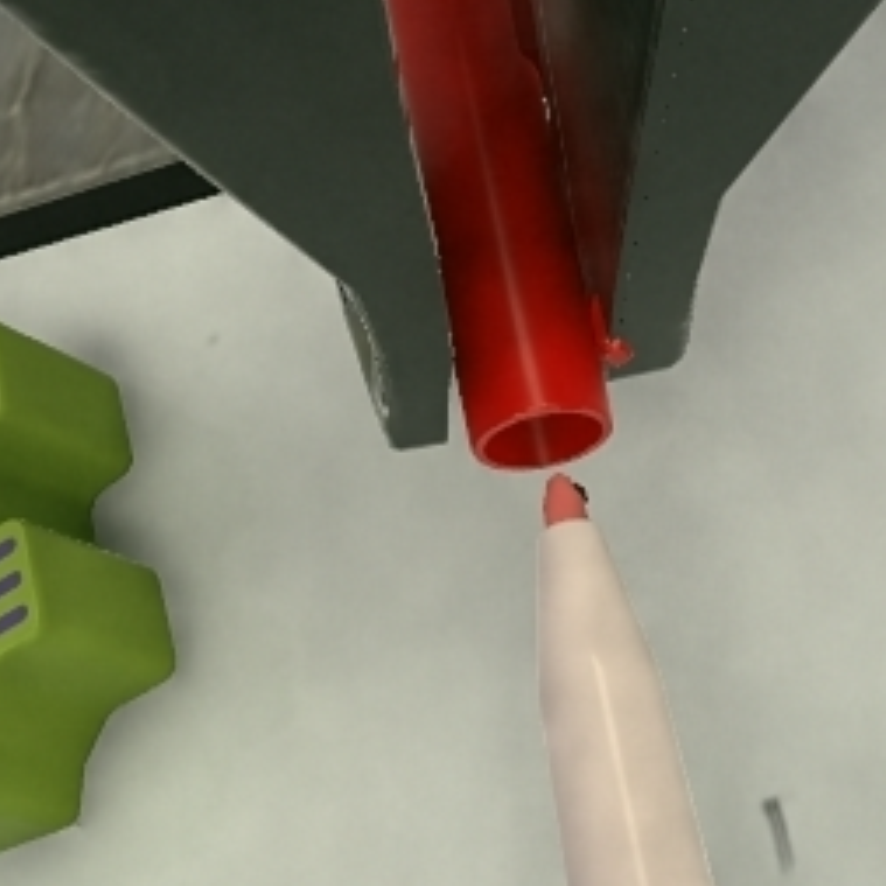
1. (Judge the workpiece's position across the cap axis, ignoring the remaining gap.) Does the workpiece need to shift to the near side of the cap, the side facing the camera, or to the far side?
far
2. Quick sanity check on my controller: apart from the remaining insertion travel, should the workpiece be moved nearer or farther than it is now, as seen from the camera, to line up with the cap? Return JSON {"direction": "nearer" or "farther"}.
{"direction": "farther"}
